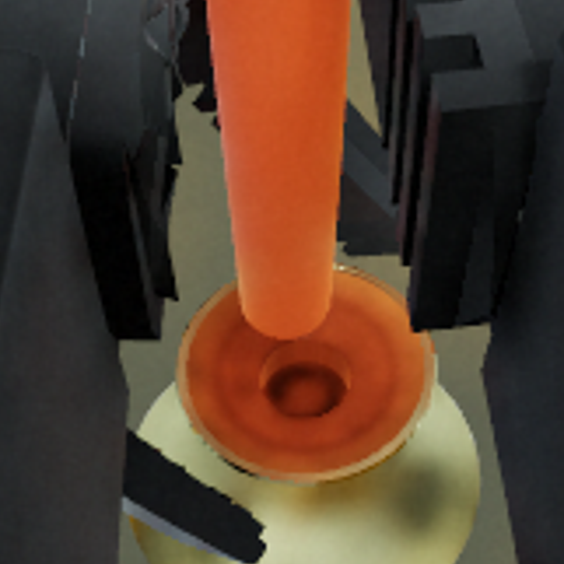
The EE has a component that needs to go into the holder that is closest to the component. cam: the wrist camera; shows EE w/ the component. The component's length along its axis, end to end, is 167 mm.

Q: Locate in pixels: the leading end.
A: [285, 301]
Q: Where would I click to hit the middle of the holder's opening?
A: [305, 366]
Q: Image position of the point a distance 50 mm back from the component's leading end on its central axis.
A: [281, 117]
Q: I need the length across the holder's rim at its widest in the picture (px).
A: 230 px
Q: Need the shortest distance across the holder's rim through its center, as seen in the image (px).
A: 197 px
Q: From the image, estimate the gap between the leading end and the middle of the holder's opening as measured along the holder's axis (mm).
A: 9 mm
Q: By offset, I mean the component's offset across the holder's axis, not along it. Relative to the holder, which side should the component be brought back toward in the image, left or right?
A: Right
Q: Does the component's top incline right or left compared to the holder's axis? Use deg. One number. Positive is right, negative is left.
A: 0
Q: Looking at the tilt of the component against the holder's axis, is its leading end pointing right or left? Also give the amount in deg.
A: 0 degrees
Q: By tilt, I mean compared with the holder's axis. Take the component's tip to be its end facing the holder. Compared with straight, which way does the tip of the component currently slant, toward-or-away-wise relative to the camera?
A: Away from the camera
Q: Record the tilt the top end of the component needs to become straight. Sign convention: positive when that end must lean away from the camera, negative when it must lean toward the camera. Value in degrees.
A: 4°
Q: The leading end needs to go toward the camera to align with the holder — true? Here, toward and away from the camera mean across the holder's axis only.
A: Yes
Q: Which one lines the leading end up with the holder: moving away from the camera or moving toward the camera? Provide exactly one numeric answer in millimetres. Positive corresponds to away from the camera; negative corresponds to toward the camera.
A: -6
